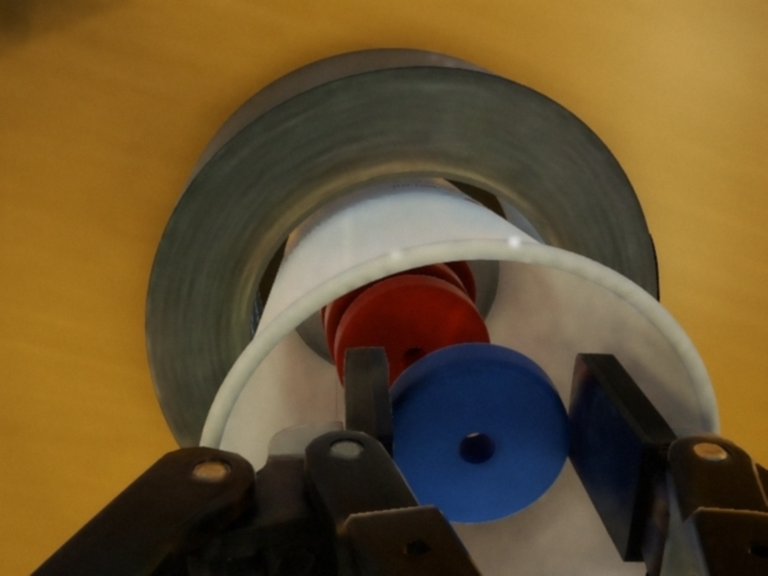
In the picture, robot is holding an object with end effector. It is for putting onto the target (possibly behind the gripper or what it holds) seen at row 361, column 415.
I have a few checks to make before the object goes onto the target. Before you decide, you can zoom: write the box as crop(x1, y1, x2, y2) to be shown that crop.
crop(220, 146, 650, 576)
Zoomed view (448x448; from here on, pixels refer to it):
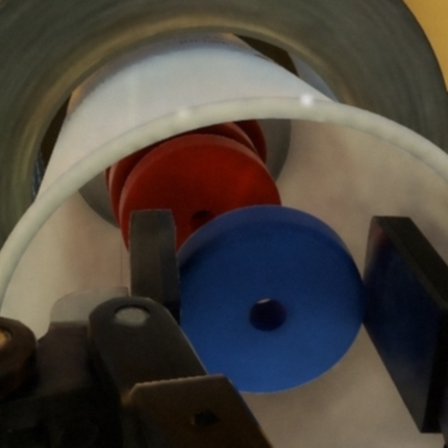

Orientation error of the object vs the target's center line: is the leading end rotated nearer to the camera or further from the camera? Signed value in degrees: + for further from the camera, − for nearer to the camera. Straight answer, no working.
-0.1

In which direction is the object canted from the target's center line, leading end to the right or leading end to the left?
right

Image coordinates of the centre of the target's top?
[203, 224]

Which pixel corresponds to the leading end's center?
[260, 287]

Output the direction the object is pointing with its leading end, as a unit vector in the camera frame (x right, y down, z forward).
[-0.05, -0.39, 0.92]

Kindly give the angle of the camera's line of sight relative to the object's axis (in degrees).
32.9°

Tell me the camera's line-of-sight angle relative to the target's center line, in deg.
27.8°

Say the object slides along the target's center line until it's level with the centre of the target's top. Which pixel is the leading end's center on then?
[230, 216]

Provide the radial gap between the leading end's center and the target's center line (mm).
6.3 mm
